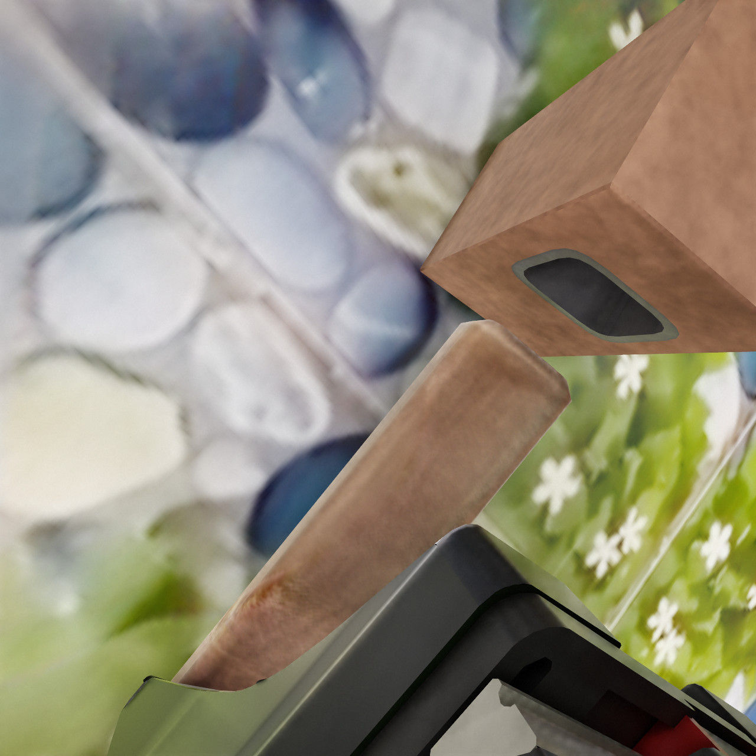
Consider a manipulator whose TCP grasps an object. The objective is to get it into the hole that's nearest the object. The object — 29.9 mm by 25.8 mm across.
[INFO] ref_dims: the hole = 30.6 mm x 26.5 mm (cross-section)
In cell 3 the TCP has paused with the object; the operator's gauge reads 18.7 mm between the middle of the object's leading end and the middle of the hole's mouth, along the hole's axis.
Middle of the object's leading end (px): (520, 351)
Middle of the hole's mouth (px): (590, 300)
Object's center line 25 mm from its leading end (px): (456, 431)
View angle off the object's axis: 79 degrees
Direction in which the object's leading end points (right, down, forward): [0.63, -0.78, 0.00]
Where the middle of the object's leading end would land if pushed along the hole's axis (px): (557, 288)
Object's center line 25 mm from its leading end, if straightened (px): (469, 439)
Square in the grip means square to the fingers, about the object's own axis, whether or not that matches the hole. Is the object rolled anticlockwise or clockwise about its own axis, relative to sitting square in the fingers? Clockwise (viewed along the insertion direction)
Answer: Anticlockwise
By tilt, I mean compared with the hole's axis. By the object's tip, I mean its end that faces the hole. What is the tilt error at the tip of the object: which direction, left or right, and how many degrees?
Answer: Right, 9°
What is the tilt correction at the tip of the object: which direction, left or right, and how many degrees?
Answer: Left, 9°
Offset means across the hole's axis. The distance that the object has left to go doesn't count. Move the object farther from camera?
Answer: No
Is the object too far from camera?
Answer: Yes
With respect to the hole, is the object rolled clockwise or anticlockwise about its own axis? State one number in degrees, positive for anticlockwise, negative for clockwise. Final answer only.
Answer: 9
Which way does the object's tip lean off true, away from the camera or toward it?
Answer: Toward
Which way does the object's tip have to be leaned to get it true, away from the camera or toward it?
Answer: Away
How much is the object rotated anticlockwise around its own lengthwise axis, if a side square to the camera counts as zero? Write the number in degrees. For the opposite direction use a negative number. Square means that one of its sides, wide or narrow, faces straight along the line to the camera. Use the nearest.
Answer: -14
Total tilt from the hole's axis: 10 degrees
